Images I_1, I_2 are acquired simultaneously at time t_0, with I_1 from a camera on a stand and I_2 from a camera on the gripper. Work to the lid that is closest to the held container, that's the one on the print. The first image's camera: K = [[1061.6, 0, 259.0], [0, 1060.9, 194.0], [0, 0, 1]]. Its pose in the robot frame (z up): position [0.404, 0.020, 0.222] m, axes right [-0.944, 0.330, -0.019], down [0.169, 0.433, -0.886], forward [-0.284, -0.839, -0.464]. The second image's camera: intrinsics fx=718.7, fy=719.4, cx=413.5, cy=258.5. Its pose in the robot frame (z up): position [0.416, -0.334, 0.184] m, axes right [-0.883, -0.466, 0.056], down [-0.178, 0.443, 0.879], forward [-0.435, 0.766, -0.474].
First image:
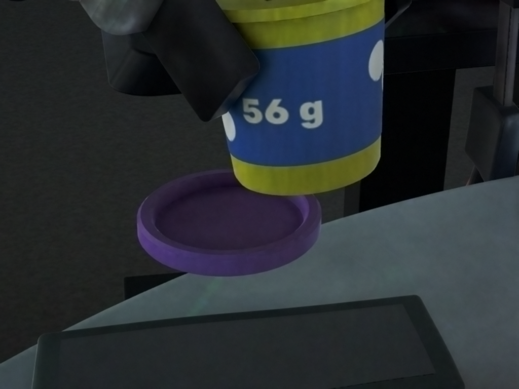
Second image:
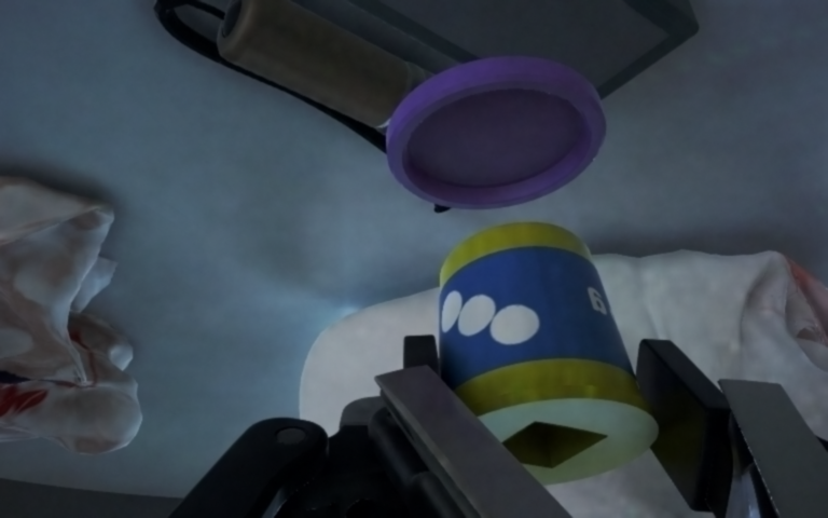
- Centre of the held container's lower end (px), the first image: [307, 167]
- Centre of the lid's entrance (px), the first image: [228, 208]
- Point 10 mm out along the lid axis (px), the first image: [227, 176]
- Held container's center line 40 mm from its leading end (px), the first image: [288, 13]
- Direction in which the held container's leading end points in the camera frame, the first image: [0.13, 0.92, 0.37]
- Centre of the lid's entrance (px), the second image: [495, 152]
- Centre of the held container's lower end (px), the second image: [514, 268]
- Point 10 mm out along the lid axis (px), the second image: [500, 188]
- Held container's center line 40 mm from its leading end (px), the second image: [538, 415]
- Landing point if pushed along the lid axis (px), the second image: [505, 206]
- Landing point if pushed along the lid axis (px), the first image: [307, 230]
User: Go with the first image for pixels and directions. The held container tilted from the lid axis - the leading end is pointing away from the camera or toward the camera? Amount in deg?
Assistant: Toward, 6°
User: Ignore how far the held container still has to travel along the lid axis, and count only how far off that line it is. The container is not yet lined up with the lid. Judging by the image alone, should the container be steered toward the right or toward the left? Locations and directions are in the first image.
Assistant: Toward the left
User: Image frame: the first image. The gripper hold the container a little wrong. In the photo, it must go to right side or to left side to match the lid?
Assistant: Left side
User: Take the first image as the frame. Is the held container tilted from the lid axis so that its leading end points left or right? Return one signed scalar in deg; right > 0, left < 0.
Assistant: 7
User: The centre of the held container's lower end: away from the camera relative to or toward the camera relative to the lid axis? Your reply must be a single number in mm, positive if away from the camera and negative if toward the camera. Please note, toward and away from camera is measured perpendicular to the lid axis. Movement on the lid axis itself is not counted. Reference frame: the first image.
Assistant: -13
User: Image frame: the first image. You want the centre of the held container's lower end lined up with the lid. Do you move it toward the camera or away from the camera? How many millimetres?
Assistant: Away, 13 mm
